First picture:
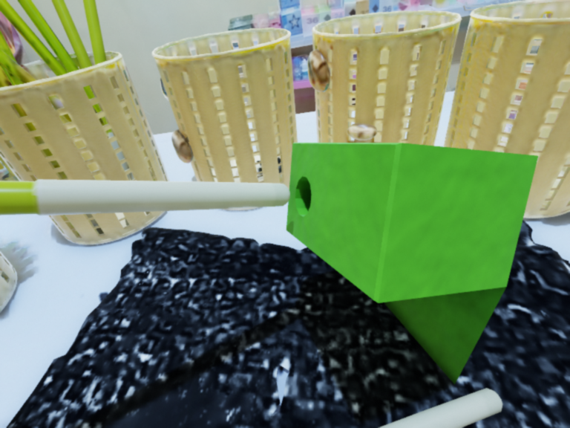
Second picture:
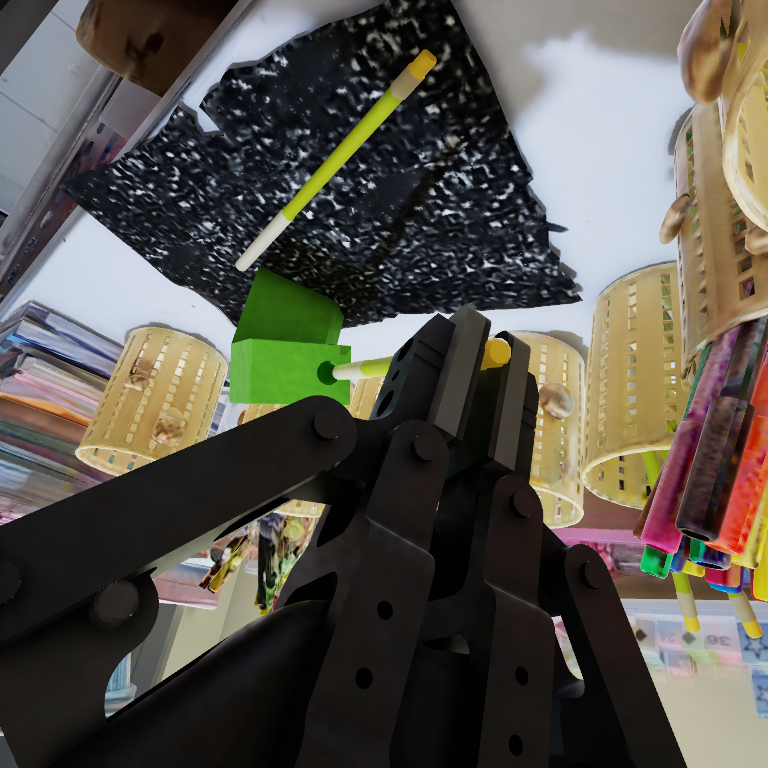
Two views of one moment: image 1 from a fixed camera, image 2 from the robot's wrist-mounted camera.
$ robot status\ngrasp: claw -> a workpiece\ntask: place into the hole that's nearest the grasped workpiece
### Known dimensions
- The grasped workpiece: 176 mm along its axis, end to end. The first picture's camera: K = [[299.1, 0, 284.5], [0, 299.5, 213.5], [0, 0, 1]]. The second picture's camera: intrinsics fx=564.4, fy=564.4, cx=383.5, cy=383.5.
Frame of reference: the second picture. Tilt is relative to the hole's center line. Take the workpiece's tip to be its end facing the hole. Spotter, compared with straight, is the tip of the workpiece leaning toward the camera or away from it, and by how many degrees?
Away from the camera, 13°

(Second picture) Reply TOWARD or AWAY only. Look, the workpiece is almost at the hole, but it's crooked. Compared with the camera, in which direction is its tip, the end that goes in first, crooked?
AWAY

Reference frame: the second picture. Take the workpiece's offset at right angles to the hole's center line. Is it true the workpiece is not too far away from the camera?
No

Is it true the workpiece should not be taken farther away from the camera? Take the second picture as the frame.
Yes
